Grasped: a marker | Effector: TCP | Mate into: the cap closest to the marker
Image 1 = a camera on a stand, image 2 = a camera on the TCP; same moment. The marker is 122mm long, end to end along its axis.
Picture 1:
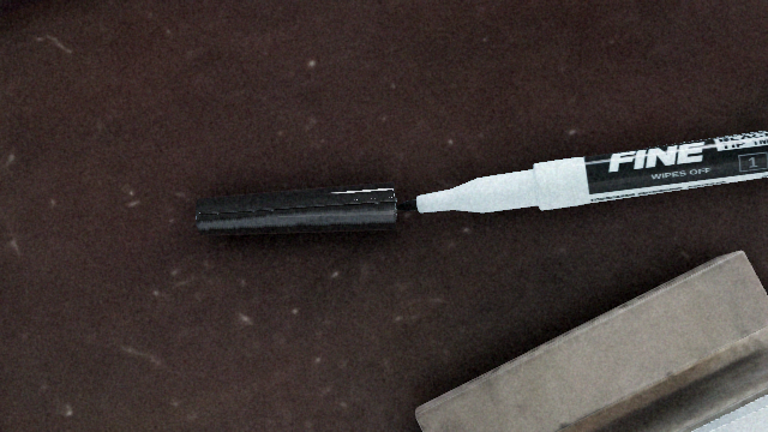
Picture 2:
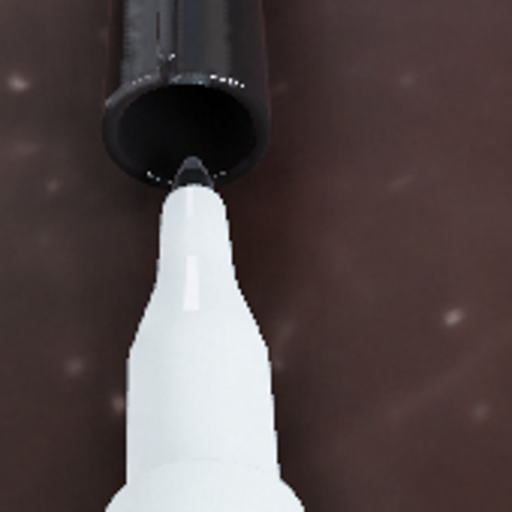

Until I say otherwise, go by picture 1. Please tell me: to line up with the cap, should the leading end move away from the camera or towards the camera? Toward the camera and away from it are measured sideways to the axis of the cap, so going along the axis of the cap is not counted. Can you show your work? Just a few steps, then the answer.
Picture 1: leading end at [396, 207], cap at [395, 205]
Picture 2: leading end at [192, 160], cap at [186, 136]
Let g be the gap along the axis, d the offset away from picture 1's camera, and s the offset downward in picture 1
s ≈ 0.5 mm
In picture 1 it looks 0.1 mm out along the axis: 1.0 g = 0.1
In picture 2 it looks 1.6 mm out along the axis: 0.71 g + 0.65 d + 0.27 s = 1.6
Solving: g = 0.1 mm, d = 2.1 mm
=> Towards
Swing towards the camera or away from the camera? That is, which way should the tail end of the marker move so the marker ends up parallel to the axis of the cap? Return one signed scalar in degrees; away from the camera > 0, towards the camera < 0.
9
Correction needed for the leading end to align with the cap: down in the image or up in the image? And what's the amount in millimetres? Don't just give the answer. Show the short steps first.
Leading end at [396, 207], cap at [395, 205]
Gap along the axis ≈ 0.1 mm
Pushed straight in, it lands at [395, 207]
Its miss has a component of 2.2 px down in the image
Scale that way ≈ 4.25 px/mm
Offset = 2.2 / 4.25 = 0.5 mm
=> Up, 0.5 mm
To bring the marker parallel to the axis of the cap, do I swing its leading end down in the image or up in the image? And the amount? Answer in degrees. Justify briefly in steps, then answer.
Leading end at [396, 207]
50 mm back along its center line: [610, 176]
If it were straight, that would be at [608, 195]
The difference has a component of 18.5 px up in the image
At about 4.32 px/mm, that's 18.5 / 4.32 = 4.3 mm
Its tail end leans asin(4.3 / 50) = 5° that way, so its leading end points down in the image
=> Up, 5°
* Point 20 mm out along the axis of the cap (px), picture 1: [481, 200]
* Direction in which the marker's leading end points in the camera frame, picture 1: [-0.97, 0.14, 0.18]
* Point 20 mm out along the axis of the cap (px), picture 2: [187, 379]
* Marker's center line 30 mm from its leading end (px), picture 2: [203, 483]
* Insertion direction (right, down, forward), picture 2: [-0.02, -0.82, 0.58]
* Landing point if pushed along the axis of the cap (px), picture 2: [192, 159]
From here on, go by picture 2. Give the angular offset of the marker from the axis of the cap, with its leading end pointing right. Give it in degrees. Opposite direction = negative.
-1
